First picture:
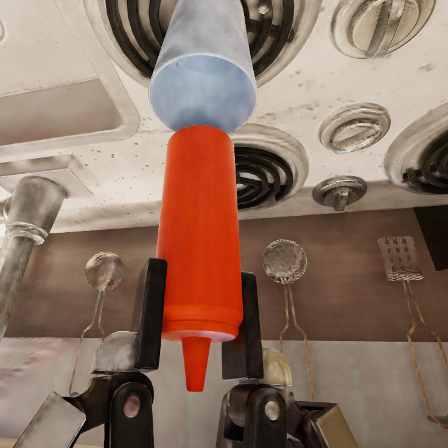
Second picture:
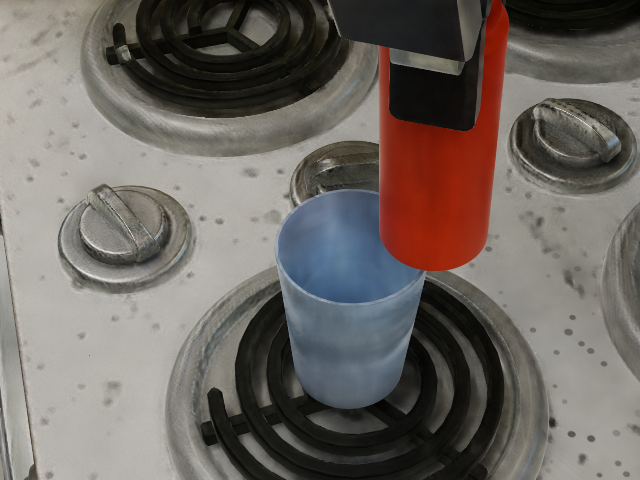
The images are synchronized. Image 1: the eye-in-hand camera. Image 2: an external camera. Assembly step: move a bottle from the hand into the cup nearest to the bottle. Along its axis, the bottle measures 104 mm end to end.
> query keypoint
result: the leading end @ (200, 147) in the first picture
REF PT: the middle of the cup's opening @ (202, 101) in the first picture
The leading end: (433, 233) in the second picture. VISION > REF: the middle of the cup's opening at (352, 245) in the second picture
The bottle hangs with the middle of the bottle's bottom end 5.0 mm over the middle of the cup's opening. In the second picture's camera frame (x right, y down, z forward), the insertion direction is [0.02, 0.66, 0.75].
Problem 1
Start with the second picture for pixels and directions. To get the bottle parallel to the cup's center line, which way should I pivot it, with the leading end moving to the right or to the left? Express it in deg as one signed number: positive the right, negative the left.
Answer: -1
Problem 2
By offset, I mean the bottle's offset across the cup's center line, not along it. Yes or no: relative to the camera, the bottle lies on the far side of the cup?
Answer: Yes
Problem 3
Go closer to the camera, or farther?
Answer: Closer.
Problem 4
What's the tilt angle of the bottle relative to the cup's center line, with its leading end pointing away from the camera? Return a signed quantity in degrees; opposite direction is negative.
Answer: -1
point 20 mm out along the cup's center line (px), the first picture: (200, 135)
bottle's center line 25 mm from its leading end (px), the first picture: (199, 189)
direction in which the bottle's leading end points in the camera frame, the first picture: [0.03, -0.84, 0.54]
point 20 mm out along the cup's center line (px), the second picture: (352, 201)
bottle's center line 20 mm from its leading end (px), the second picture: (435, 187)
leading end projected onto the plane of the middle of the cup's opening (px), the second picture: (432, 244)
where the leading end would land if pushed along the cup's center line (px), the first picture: (200, 139)
